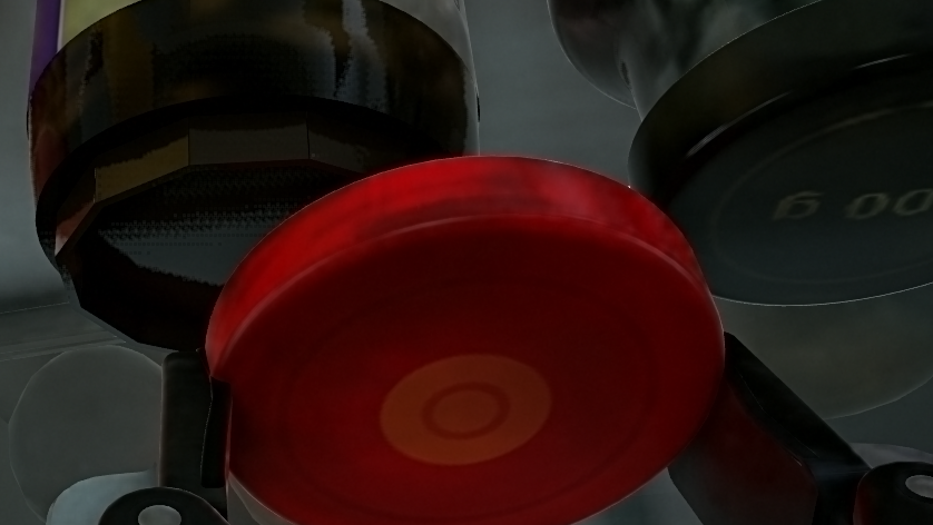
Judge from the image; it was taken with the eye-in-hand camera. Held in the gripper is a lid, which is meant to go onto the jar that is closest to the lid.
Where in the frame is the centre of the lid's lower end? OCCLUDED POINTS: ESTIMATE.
(450, 346)
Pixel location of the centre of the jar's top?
(256, 275)
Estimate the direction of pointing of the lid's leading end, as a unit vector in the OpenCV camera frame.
[-0.03, -0.67, 0.74]
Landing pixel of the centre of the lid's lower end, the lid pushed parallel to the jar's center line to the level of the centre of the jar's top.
(436, 238)
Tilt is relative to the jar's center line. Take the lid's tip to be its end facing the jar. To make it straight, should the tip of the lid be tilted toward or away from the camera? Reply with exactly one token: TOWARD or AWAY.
TOWARD
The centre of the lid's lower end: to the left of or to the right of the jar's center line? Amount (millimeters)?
right, 25.4 mm
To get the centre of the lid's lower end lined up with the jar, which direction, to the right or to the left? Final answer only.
left
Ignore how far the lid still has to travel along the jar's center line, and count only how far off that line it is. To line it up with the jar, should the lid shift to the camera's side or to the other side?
the other side
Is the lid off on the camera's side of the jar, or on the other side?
the camera's side
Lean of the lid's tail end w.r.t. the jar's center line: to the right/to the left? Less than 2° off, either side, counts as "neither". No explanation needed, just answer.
right
